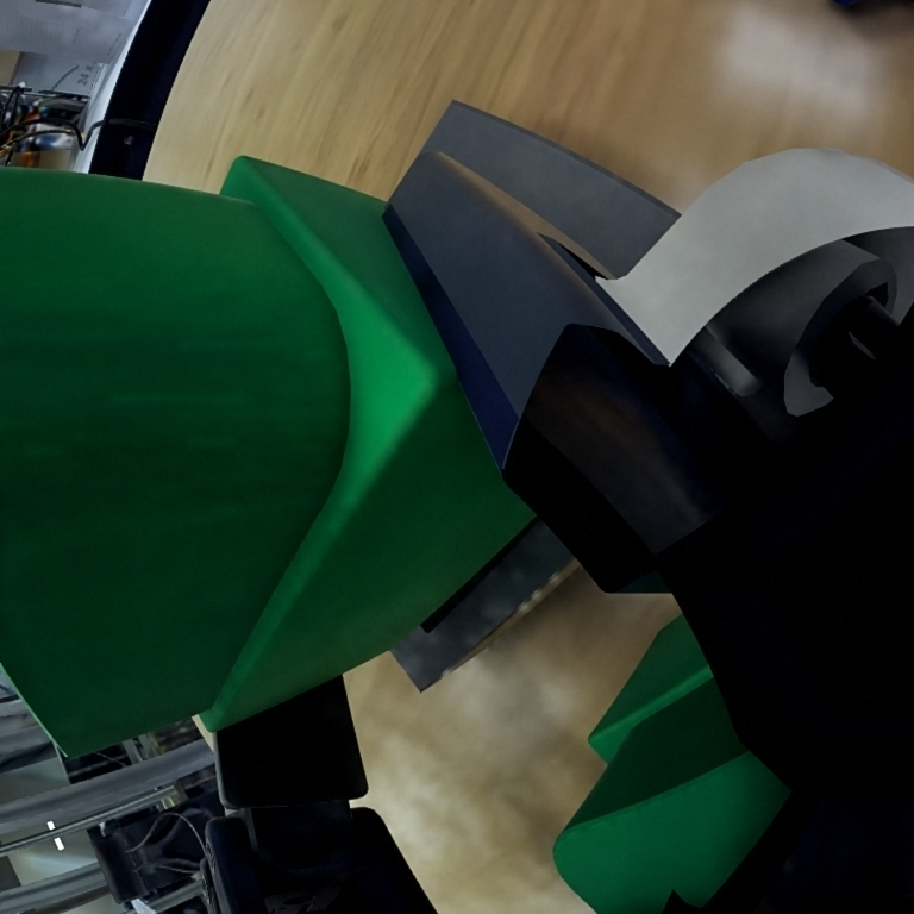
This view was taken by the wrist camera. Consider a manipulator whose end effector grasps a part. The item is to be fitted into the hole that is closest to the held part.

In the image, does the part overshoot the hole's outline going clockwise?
Yes.

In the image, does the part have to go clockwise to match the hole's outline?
No.

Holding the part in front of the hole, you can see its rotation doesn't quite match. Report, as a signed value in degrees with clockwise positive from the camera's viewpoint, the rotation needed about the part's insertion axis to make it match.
-3 degrees

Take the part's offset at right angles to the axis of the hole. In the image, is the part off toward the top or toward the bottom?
Bottom

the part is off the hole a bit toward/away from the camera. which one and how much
toward, 2.1 mm

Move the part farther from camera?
Yes
